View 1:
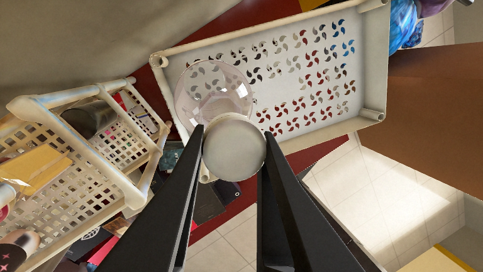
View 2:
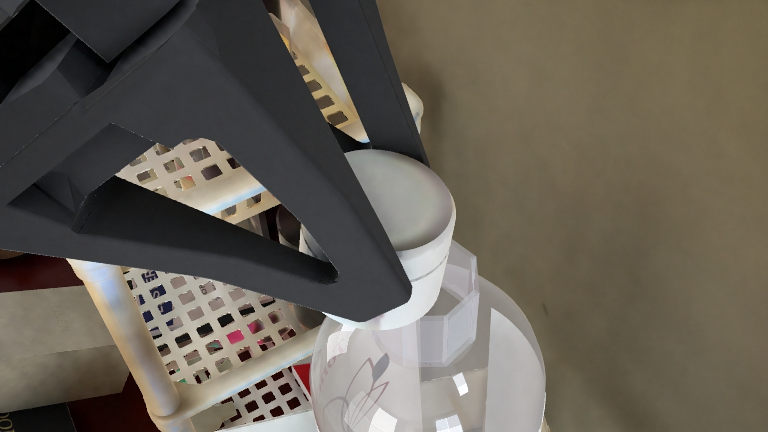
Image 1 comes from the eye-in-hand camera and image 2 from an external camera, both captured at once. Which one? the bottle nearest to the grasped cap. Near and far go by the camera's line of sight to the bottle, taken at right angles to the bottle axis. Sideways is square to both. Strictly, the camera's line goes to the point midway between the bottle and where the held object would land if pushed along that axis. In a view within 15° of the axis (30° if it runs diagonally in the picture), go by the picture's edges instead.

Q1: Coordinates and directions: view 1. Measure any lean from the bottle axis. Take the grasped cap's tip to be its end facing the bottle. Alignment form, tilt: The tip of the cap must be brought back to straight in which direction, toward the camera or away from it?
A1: The tip must be brought back 10.7° toward the camera.
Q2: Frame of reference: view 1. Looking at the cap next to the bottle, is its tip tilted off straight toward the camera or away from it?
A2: Its tip is tilted off away from the camera.
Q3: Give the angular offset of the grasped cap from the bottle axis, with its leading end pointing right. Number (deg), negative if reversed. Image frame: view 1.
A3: 1.1
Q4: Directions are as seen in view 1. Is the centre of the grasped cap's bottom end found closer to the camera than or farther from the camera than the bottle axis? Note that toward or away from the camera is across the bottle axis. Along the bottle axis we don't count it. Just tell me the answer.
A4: farther
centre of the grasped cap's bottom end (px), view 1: (231, 139)
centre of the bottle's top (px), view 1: (221, 117)
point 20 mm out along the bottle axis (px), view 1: (227, 126)
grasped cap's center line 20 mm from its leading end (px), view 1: (234, 147)
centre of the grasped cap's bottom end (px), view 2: (369, 272)
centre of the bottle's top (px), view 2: (423, 275)
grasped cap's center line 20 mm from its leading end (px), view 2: (382, 209)
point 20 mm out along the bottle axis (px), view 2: (424, 220)
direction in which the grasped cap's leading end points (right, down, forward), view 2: [-0.14, 0.70, 0.70]
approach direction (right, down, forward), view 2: [0.02, 0.63, 0.77]
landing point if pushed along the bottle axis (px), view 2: (370, 289)
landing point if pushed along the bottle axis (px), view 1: (229, 136)
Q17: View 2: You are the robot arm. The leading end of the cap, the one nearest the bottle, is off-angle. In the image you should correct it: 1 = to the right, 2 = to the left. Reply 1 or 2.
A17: 1
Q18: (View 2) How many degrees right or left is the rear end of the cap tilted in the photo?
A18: 9.3° right.
